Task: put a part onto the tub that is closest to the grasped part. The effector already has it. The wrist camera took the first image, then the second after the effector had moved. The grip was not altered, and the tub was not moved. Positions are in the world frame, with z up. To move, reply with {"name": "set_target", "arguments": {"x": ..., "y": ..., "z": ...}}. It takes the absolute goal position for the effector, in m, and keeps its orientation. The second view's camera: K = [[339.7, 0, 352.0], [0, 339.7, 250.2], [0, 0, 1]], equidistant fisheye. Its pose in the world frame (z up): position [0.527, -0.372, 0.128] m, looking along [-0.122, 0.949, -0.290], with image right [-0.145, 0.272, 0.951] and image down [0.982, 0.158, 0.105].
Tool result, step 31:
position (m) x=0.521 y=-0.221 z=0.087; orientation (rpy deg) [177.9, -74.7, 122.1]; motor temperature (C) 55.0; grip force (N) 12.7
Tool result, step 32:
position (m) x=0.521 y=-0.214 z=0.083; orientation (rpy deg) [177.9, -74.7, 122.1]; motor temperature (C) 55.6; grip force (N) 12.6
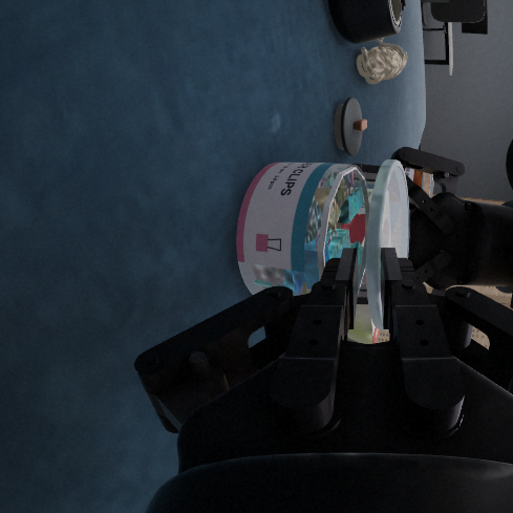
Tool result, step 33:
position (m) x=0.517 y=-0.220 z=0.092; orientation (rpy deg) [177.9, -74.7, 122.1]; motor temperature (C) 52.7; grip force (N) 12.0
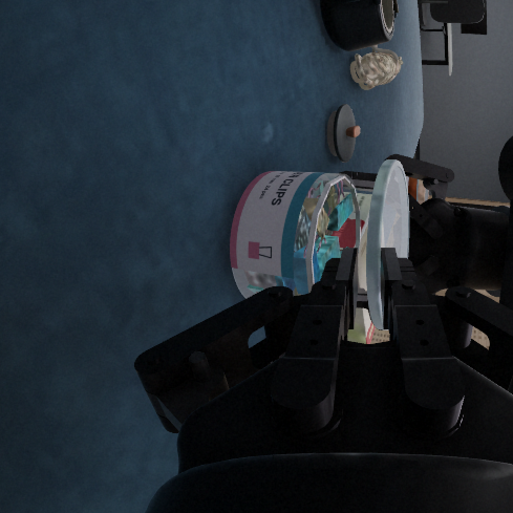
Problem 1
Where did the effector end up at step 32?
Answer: x=0.521 y=-0.214 z=0.083
